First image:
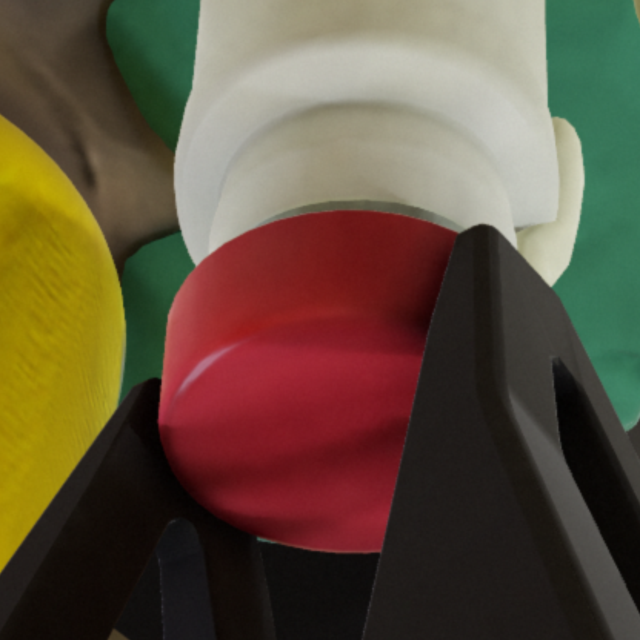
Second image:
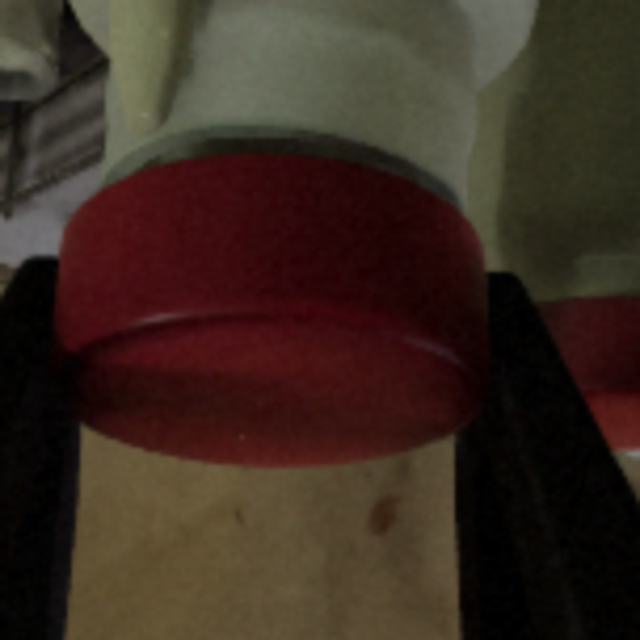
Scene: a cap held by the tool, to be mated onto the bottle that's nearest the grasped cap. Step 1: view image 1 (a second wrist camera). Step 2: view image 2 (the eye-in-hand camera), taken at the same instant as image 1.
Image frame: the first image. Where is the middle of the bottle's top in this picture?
(366, 326)

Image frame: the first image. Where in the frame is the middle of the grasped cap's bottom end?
(353, 344)

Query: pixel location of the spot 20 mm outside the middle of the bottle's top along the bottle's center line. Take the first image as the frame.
(360, 459)

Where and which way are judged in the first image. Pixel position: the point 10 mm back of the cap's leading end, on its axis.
(352, 419)

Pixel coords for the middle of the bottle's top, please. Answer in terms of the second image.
(277, 216)

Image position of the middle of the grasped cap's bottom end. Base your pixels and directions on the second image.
(275, 270)

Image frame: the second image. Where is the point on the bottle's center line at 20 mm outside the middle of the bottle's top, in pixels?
(258, 428)

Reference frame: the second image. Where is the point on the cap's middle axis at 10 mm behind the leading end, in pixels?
(272, 370)

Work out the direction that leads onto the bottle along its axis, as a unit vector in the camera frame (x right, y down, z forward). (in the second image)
[0.06, -0.96, 0.29]

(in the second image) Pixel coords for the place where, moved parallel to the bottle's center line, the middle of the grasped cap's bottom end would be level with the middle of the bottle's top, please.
(279, 225)

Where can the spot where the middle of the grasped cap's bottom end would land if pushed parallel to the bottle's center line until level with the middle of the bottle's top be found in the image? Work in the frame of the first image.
(355, 316)

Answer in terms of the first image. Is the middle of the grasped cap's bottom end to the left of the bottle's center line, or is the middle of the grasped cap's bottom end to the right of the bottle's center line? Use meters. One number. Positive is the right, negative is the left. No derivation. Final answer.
-0.001

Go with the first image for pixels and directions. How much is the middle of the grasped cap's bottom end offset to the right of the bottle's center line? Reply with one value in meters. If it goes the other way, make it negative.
-0.001

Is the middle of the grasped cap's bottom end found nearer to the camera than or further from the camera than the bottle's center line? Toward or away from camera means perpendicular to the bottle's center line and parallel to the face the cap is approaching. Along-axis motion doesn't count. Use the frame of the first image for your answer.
Nearer

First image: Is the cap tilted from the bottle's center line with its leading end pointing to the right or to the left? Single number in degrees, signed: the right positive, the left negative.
-1

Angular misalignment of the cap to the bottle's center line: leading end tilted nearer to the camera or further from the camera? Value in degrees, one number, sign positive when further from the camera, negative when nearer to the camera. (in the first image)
-7

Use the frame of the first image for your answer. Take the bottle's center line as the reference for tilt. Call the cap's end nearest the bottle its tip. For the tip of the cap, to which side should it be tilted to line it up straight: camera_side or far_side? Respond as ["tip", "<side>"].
["tip", "far_side"]

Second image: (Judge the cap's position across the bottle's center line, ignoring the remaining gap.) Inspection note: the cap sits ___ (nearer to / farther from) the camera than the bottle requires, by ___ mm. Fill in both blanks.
Farther from, 2 mm

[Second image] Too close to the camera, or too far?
Too far.
